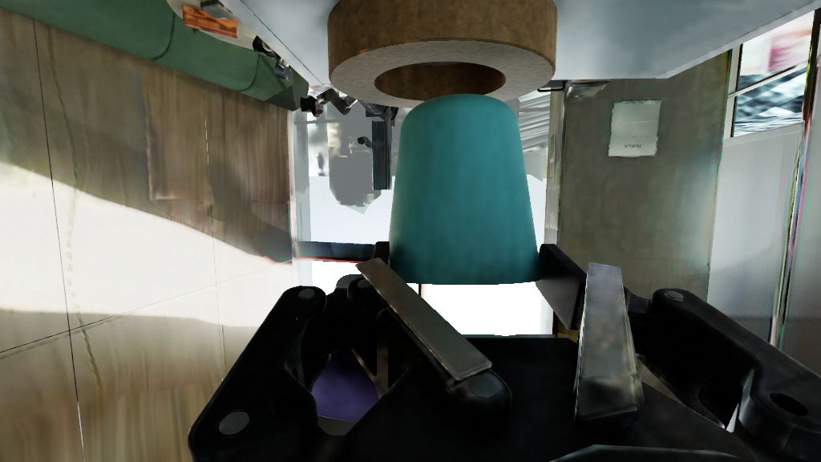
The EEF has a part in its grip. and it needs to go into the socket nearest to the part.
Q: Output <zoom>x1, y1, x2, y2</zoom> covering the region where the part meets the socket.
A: <zoom>300, 0, 610, 310</zoom>
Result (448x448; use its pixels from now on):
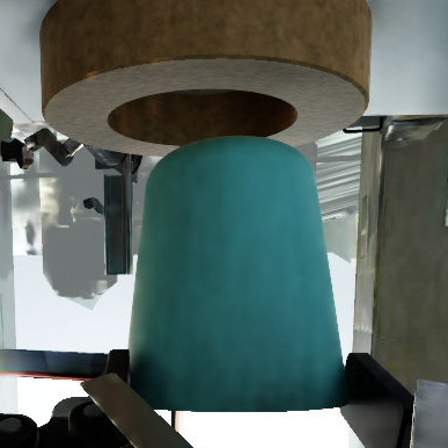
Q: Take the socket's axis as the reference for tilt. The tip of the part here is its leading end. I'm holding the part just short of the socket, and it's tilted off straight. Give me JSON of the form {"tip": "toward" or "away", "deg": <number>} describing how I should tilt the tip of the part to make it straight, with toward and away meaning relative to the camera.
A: {"tip": "toward", "deg": 9}
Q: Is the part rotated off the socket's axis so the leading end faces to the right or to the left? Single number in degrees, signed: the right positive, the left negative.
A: -1
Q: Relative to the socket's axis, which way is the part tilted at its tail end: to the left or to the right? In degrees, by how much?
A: 1 degree right
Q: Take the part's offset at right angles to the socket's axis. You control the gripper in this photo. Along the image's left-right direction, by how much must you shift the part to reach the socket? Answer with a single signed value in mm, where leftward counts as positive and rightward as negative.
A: +9.7 mm
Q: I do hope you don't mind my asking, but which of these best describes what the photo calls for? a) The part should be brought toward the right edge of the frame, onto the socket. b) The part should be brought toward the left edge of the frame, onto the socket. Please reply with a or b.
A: b
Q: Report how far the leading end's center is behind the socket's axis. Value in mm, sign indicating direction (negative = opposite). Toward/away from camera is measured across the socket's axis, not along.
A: -3.2
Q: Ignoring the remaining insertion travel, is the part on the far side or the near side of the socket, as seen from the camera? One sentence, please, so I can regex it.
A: It is on the near side.
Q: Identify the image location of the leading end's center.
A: [228, 161]
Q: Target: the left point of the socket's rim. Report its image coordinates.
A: [109, 125]
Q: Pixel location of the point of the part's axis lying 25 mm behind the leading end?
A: [229, 231]
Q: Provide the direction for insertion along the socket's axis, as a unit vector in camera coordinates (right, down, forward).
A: [0.00, -0.99, -0.11]
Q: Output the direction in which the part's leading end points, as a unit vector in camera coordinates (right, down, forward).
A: [-0.01, -1.00, 0.05]
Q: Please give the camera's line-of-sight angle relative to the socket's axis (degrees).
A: 74
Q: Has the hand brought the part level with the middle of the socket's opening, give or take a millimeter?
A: no
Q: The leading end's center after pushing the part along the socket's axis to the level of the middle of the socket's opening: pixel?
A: [228, 119]
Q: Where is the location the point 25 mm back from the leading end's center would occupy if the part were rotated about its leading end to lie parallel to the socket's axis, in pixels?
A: [227, 233]
